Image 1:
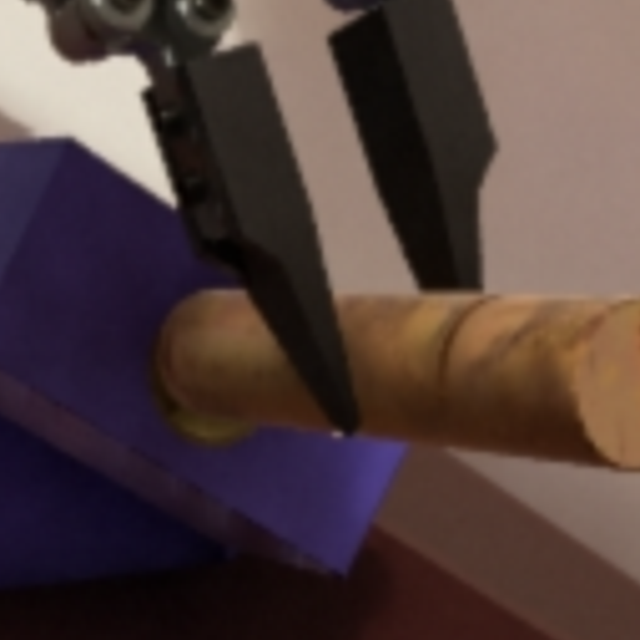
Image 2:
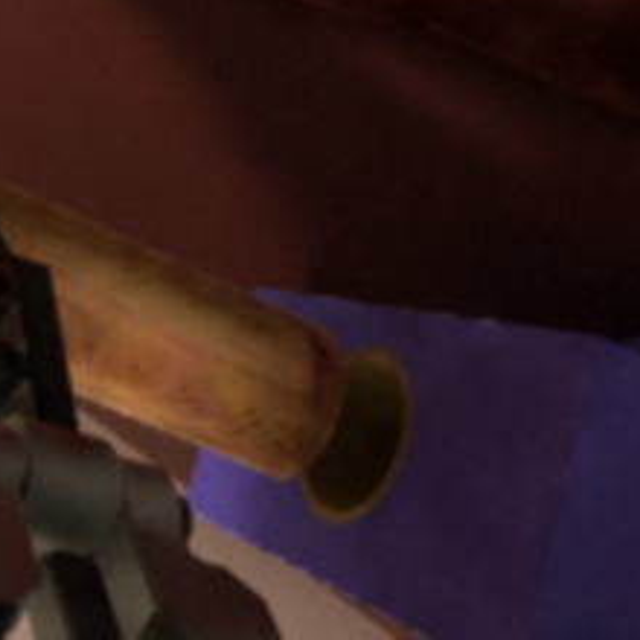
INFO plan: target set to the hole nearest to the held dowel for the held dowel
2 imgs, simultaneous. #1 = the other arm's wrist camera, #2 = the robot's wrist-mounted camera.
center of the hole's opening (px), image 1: [214, 372]
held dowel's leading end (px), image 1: [212, 354]
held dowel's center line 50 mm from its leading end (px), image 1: [336, 363]
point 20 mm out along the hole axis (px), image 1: [259, 378]
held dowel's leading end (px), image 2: [300, 401]
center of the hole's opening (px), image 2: [353, 432]
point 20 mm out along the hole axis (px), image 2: [249, 385]
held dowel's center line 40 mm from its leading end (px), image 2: [73, 301]
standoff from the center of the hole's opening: 16.1 mm
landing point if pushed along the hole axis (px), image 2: [386, 441]
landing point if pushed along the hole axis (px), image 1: [177, 350]

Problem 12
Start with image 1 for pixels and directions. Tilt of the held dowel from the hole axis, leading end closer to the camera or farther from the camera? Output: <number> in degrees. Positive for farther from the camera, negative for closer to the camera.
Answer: 0.3

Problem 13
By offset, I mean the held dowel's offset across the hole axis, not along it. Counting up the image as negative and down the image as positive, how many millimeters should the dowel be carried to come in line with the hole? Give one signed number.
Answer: +3.4 mm

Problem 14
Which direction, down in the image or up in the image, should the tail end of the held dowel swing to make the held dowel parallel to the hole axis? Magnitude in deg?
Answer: down, 0.7°

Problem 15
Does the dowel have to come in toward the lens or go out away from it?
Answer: out

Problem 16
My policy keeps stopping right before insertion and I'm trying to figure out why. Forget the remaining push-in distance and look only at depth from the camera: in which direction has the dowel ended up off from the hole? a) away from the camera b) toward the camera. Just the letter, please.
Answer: b
